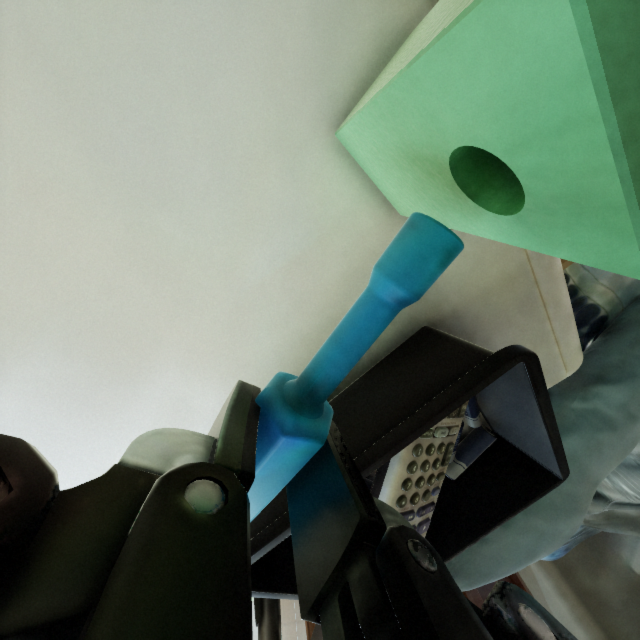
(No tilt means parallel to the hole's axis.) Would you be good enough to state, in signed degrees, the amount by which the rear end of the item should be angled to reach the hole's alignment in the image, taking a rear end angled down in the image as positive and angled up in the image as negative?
-8°

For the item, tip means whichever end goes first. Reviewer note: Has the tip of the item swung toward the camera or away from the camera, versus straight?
The tip has swung 4° toward the camera.

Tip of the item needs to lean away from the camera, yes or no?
Yes

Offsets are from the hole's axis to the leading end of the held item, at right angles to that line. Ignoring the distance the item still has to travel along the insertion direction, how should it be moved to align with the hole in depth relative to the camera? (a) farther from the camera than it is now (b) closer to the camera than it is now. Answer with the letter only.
b

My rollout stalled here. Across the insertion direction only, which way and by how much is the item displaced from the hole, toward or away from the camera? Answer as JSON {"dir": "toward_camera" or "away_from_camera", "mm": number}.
{"dir": "away_from_camera", "mm": 4.3}

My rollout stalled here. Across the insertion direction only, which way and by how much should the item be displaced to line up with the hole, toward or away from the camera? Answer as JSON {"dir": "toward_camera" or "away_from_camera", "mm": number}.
{"dir": "toward_camera", "mm": 4.3}
